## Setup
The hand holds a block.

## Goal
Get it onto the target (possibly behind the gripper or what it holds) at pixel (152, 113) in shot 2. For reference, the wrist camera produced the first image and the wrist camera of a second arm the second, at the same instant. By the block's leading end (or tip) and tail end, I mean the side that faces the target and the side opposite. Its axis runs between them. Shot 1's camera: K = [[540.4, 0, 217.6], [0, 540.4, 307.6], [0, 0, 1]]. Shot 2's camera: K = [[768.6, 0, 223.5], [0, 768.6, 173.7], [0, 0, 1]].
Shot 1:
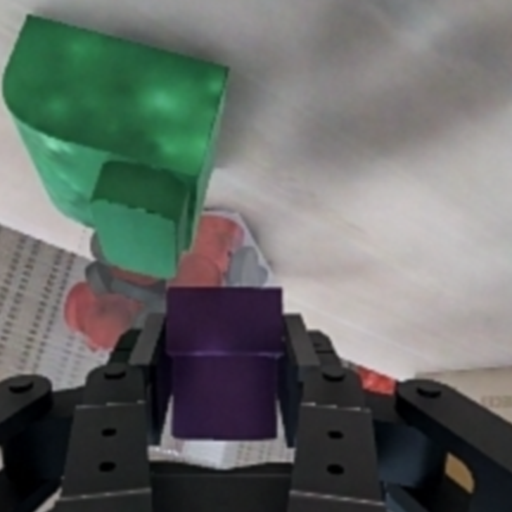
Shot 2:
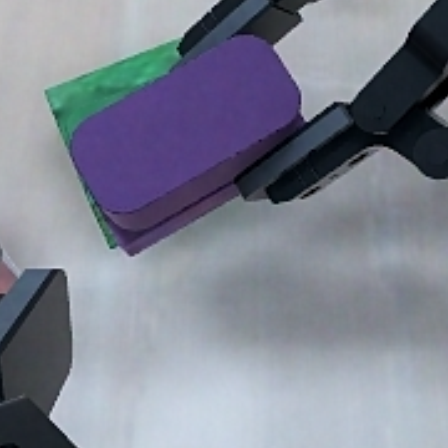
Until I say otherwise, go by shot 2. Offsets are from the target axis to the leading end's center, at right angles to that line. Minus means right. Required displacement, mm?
10.7 mm

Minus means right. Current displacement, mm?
-10.7 mm

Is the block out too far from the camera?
No

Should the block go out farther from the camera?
Yes

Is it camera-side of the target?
Yes.

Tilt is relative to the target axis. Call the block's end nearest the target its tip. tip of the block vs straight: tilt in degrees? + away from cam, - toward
+14°

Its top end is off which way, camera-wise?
Toward the camera.

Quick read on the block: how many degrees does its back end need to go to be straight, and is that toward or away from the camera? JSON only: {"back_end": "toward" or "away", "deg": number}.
{"back_end": "away", "deg": 14}

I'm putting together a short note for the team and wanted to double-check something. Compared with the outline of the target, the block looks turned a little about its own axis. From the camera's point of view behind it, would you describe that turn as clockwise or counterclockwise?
Counterclockwise

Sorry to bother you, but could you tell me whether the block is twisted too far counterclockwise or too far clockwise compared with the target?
Counterclockwise
